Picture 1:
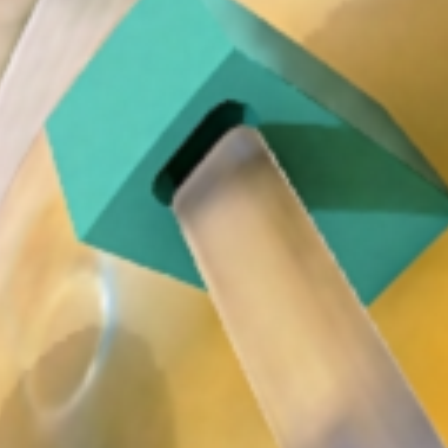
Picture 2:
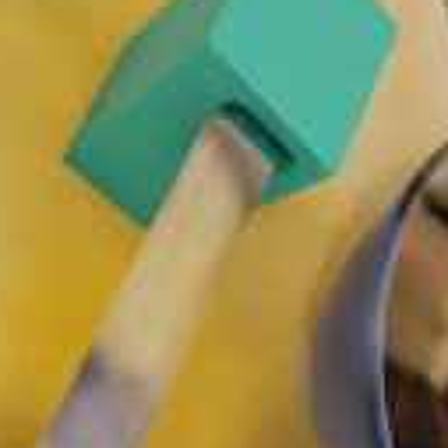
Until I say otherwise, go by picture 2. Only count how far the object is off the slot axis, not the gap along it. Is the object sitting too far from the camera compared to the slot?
Yes

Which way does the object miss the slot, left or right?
left
